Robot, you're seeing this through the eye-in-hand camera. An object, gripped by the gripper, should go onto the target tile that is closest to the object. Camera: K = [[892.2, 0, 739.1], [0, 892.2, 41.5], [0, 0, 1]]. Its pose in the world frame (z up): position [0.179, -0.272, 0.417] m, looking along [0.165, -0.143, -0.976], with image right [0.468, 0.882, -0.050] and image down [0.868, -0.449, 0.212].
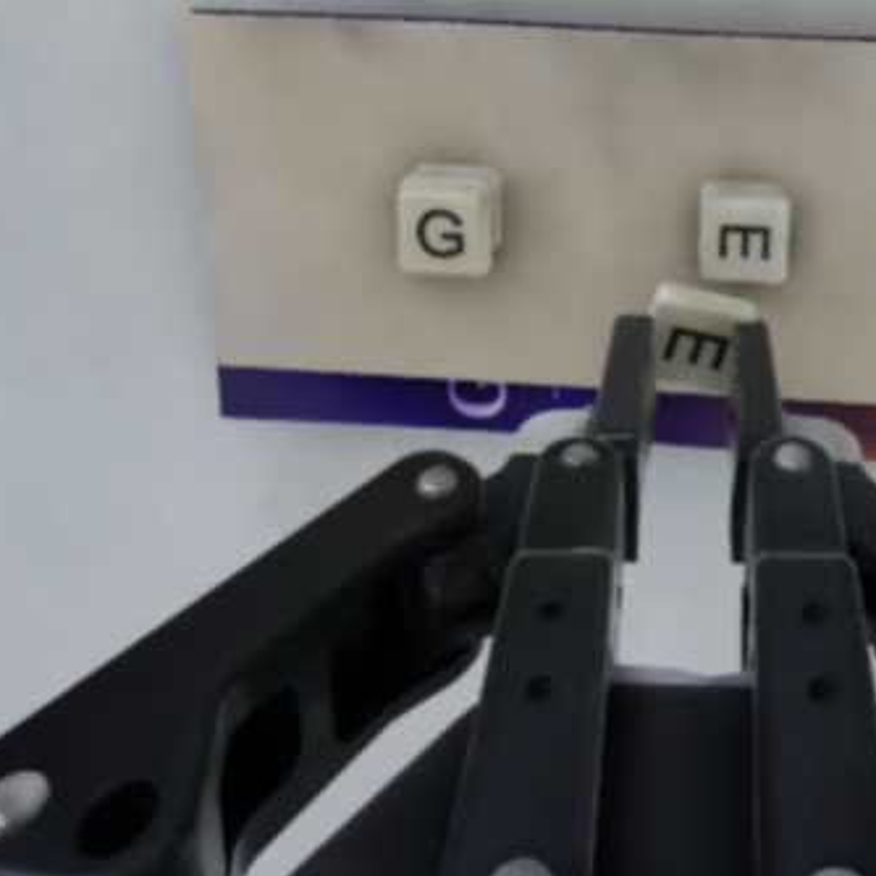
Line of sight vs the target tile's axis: 25 degrees
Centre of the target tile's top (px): [744, 242]

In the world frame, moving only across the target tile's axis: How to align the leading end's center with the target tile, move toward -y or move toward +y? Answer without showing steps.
+y

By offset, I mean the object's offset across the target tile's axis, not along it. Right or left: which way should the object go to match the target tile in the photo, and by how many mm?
Right, 7.4 mm

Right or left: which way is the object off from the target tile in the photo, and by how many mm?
Left, 7.4 mm
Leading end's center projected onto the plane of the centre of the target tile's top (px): [707, 265]

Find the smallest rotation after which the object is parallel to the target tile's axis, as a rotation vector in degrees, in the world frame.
[-1, -11, 0]
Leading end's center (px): [695, 330]

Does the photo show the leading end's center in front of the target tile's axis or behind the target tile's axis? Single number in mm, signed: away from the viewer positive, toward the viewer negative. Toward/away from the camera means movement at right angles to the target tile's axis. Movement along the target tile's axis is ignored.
6.8
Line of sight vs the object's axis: 40 degrees

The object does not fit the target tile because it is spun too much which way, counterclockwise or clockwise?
clockwise

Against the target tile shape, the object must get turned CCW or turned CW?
CCW
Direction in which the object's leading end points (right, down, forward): [-0.02, -0.38, 0.93]

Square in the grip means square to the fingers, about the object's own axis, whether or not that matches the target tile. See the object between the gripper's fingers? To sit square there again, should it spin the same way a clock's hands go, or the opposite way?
It should spin the opposite way to a clock's hands, by 13°.
